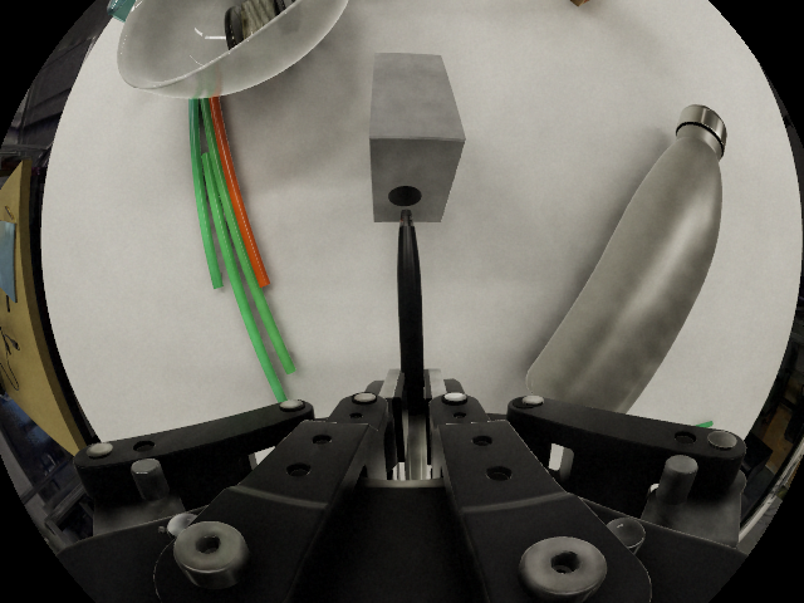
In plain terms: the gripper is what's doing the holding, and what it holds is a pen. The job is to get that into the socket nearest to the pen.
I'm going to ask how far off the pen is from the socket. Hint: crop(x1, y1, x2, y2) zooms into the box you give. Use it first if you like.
crop(320, 130, 470, 280)
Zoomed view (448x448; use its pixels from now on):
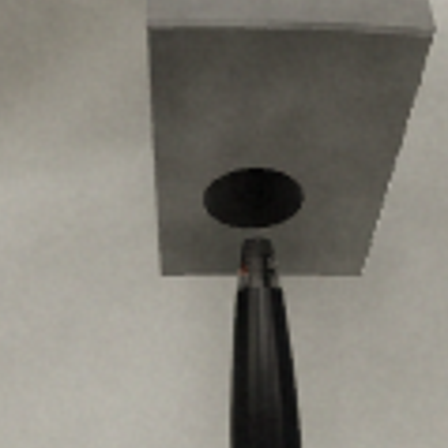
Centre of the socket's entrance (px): [253, 199]
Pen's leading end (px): [257, 238]
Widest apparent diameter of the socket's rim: 101 px
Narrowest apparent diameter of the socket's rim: 60 px
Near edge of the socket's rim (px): [251, 168]
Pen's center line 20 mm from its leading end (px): [263, 396]
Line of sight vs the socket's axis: 52°
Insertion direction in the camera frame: [-0.03, -0.95, 0.31]
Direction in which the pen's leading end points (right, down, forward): [-0.04, -1.00, -0.06]
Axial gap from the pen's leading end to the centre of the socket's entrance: 3.2 mm
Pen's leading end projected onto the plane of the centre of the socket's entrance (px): [256, 218]
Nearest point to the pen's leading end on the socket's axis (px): [254, 220]
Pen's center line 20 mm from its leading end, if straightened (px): [264, 380]

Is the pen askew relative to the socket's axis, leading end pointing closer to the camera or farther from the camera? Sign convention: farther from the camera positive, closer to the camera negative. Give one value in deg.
-21

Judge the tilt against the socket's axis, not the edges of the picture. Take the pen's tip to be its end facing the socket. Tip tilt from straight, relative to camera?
21° toward the camera.

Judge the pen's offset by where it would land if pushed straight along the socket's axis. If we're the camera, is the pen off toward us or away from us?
away from us
